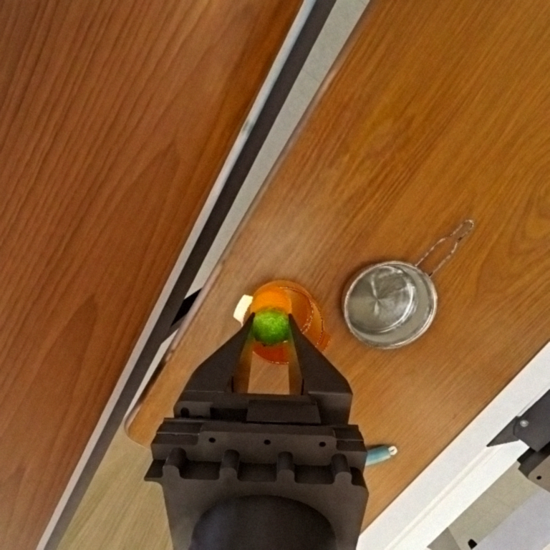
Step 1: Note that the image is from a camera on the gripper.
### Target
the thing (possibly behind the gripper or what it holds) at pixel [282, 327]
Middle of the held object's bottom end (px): (271, 303)
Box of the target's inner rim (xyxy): [243, 289, 321, 362]
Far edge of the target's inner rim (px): (282, 362)
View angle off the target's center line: 25.3°
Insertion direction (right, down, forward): [0.01, -0.18, 0.98]
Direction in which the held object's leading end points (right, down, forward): [0.01, -0.31, 0.95]
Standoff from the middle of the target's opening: 5 mm
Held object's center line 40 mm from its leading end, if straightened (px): (270, 320)
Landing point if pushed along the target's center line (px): (271, 301)
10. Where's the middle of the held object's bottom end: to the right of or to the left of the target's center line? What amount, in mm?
Left, 11 mm
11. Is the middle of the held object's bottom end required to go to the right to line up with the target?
Yes
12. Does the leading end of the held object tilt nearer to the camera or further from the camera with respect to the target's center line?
Nearer
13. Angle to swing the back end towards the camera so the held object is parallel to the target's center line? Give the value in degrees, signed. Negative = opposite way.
7.5
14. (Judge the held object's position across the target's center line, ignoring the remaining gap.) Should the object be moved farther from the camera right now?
Yes
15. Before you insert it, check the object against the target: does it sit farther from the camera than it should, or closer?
Closer
